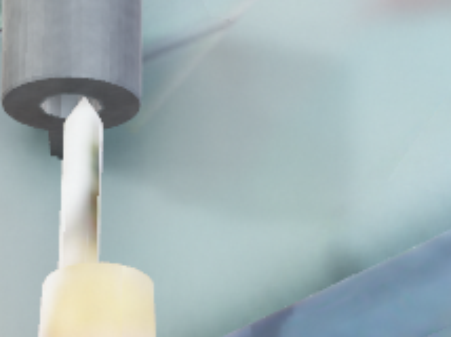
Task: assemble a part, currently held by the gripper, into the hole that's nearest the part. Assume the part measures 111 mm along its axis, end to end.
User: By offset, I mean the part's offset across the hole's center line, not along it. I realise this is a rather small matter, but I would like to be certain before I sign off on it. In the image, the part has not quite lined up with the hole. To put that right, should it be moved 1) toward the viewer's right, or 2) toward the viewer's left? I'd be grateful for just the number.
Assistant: 2

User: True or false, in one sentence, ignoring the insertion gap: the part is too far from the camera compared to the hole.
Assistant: False, it is not too far from the camera.

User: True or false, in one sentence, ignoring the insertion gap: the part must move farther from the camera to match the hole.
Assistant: True, it must move farther from the camera.

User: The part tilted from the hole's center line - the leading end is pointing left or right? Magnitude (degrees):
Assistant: Right, 1°

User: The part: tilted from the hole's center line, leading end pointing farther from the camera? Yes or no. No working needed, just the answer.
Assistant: Yes
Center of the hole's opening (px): (71, 106)
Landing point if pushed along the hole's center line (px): (84, 82)
